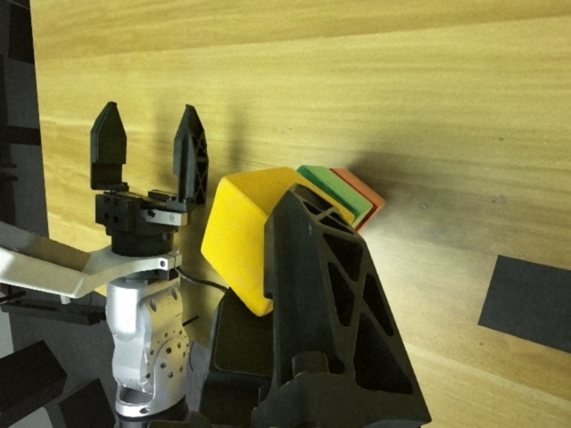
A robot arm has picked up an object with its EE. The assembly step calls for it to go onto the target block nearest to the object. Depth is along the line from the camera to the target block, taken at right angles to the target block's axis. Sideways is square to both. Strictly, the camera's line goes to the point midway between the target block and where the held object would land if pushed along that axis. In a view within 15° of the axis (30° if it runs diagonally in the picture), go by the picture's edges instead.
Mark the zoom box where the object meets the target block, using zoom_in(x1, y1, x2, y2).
zoom_in(180, 120, 410, 350)
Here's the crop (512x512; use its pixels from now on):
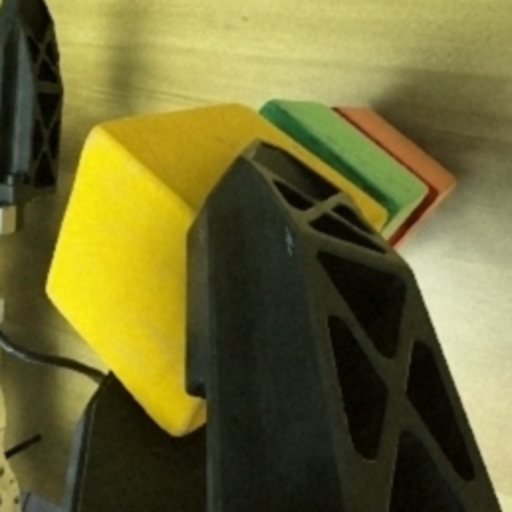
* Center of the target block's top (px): (280, 216)
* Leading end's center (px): (273, 228)
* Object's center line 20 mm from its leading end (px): (211, 253)
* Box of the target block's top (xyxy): [179, 95, 402, 333]
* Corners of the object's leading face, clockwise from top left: (241, 97), (394, 212), (303, 354), (182, 240)
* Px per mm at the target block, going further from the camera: 3.9
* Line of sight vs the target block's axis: 24°
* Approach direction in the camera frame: [0.45, -0.13, 0.88]
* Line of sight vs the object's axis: 39°
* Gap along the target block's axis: 13.8 mm
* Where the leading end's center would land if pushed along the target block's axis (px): (296, 218)
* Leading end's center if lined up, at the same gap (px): (255, 225)
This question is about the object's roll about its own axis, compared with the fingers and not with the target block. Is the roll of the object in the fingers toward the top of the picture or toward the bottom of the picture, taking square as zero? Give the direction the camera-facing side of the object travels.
Up
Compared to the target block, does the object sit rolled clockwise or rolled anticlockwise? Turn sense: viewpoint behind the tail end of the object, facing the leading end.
Anticlockwise
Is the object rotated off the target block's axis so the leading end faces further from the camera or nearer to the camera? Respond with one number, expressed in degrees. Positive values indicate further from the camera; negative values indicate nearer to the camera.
-14
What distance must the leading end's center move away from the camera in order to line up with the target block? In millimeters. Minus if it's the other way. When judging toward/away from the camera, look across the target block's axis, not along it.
+3.8
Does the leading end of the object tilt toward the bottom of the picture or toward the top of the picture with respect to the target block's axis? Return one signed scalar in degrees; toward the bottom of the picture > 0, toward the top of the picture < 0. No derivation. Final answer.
0
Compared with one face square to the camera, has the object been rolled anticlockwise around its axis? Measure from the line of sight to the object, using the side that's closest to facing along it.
Yes
